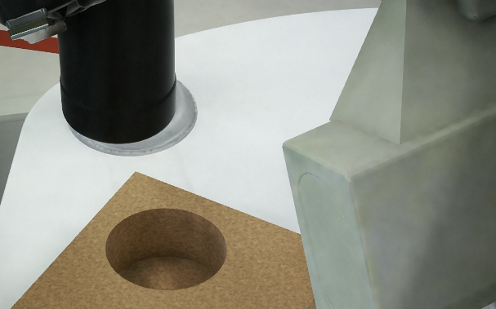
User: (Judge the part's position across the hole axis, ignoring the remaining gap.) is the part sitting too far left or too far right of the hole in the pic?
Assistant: too far left
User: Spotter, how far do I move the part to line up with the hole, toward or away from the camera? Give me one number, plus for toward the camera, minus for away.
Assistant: +20.8 mm
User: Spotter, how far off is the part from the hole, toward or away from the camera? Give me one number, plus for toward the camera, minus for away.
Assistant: -20.8 mm
